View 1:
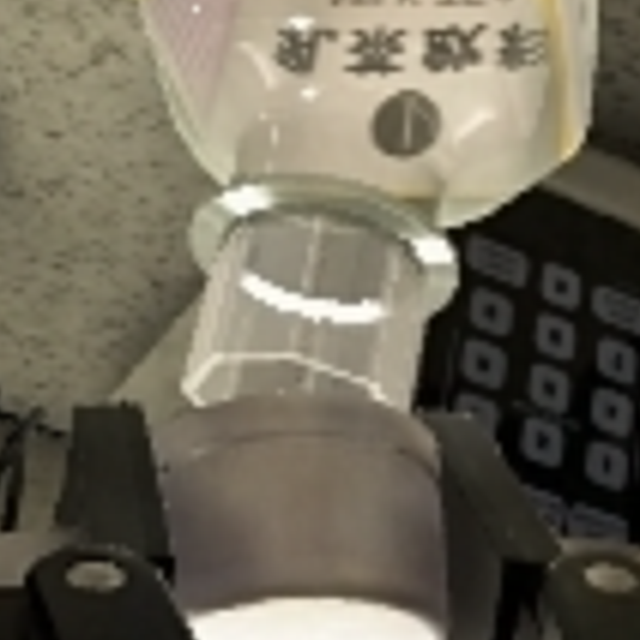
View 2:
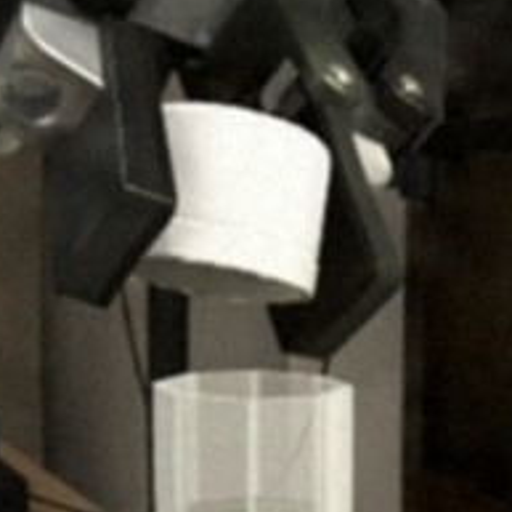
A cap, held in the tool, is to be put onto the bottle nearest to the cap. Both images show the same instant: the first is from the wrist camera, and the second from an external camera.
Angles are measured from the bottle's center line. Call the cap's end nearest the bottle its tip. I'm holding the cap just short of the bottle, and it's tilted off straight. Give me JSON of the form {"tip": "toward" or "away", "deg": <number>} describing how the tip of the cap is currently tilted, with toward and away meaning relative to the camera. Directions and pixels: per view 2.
{"tip": "toward", "deg": 10}
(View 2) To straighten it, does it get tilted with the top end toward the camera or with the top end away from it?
Top toward
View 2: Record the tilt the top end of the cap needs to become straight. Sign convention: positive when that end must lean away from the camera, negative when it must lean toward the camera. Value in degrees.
-10°
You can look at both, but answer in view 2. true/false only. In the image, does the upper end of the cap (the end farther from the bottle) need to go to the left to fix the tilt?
true
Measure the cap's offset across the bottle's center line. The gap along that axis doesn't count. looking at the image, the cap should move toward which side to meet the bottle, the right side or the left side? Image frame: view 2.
the right side
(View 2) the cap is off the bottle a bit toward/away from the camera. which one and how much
away, 11 mm
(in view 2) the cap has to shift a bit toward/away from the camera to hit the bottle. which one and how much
toward, 11 mm
